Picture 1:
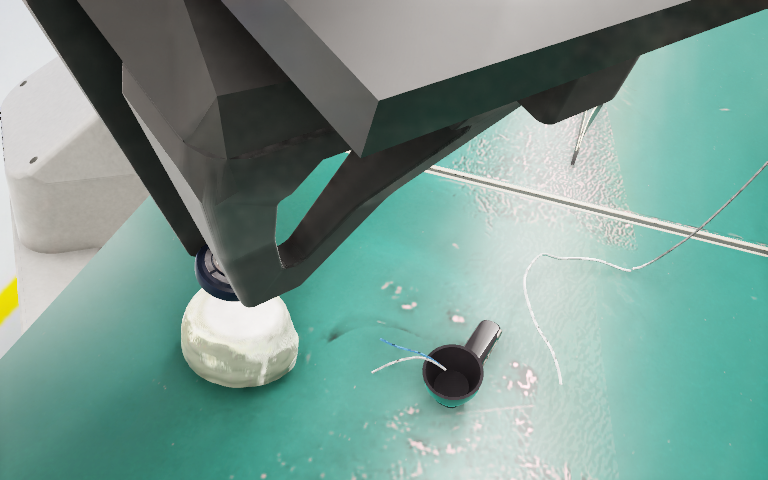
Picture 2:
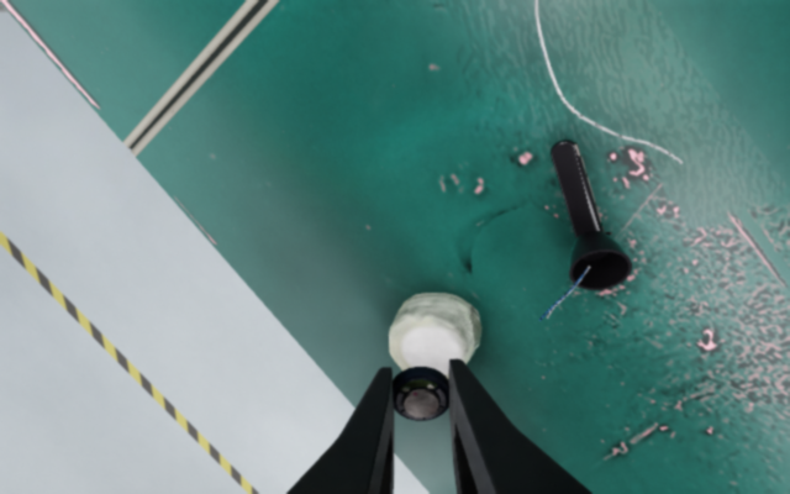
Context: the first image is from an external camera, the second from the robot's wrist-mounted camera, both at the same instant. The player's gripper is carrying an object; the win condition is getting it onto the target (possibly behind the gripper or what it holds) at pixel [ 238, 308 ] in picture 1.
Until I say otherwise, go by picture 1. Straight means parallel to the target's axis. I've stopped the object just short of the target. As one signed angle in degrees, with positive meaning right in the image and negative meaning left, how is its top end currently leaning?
7°
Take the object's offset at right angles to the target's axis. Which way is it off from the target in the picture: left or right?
Left
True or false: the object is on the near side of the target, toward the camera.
True
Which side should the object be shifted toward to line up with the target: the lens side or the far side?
the far side
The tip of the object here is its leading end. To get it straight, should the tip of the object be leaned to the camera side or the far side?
Lean it 12° to the camera side.
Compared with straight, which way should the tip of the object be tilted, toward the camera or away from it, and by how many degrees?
Toward the camera, 12°
